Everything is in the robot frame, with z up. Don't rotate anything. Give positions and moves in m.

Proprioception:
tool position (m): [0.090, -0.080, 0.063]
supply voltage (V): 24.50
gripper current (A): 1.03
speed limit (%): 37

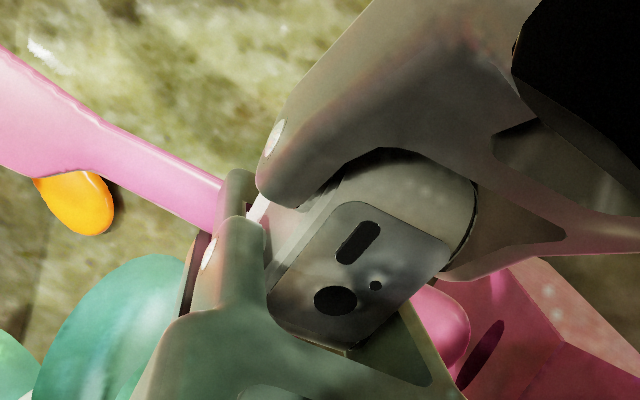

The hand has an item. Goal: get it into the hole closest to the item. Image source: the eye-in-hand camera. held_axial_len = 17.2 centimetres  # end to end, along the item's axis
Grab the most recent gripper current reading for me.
1.03 A
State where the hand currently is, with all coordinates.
[0.090, -0.080, 0.063]
